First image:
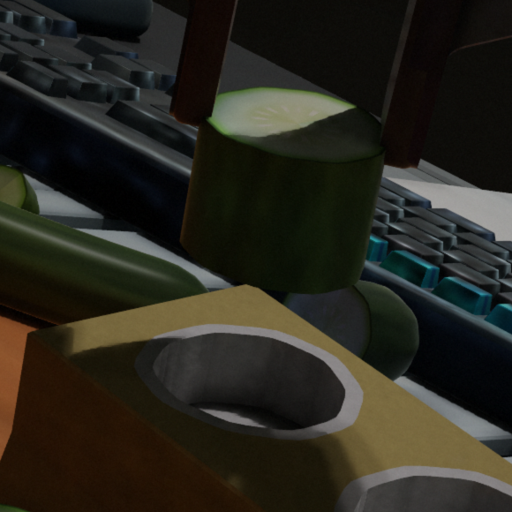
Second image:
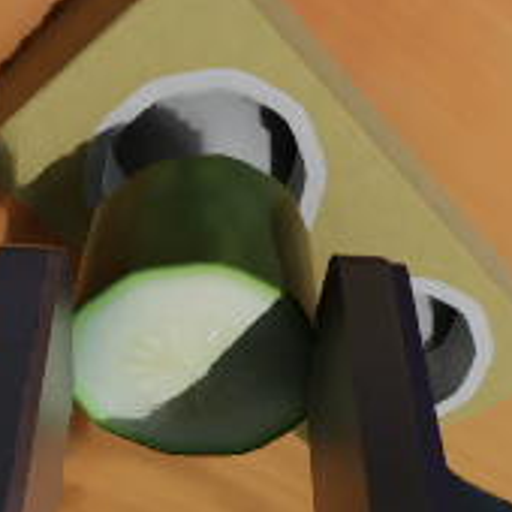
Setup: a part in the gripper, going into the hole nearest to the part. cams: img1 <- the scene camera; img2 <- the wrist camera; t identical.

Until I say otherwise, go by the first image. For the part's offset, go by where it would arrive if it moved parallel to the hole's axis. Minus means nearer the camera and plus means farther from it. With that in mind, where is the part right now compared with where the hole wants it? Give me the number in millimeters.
+2.7 mm

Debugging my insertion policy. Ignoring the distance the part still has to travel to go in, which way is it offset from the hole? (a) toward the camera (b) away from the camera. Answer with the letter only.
b
